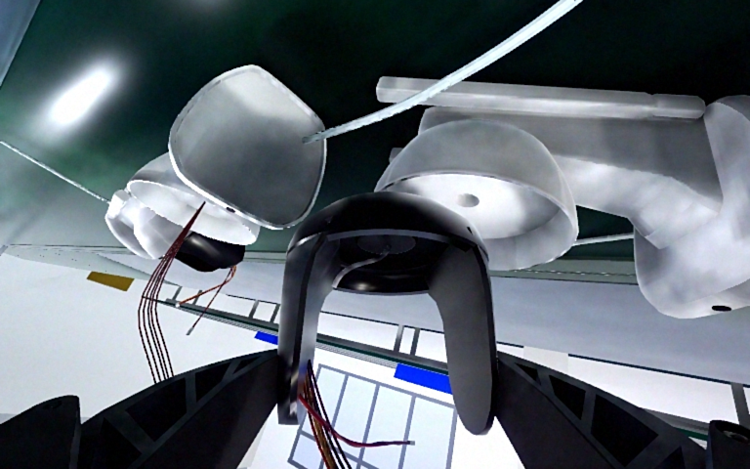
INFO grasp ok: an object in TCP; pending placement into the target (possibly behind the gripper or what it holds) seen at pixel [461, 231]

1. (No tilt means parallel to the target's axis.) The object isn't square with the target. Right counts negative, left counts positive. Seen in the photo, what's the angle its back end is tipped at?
-14°
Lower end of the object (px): (386,229)
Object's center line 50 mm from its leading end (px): (385,342)
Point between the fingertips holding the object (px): (385,360)
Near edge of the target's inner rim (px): (489,173)
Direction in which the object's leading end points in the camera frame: [0.02, -0.90, 0.43]
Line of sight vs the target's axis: 61°
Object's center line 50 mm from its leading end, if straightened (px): (355,337)
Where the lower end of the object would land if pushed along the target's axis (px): (390,215)
